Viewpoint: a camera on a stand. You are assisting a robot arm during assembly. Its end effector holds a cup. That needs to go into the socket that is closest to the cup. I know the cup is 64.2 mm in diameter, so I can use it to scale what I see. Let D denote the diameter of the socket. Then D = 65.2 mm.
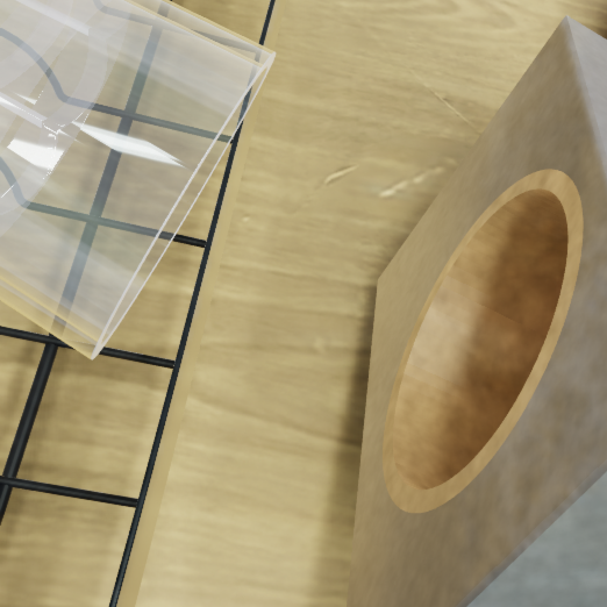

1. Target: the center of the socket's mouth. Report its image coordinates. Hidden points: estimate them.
x=472, y=333
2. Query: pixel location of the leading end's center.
x=187, y=204
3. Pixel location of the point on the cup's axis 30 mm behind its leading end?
x=34, y=117
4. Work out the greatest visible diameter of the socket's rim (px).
327 px
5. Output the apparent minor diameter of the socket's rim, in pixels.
119 px
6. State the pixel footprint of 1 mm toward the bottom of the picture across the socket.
5.0
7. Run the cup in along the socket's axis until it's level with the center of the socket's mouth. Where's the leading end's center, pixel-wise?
x=470, y=337
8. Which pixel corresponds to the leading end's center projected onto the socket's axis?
x=189, y=200
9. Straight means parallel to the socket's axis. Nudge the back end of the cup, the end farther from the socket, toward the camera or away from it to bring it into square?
Toward the camera
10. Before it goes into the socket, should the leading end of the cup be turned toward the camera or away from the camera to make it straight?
away
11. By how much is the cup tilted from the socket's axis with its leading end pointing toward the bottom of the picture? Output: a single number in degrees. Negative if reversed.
5
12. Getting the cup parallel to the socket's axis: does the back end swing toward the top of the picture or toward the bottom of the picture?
down
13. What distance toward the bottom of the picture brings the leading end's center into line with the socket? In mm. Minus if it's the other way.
-0.9
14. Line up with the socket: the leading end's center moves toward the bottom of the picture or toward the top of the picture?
up
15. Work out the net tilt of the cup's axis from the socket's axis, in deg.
7°
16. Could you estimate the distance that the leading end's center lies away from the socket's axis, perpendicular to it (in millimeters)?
0.9 mm
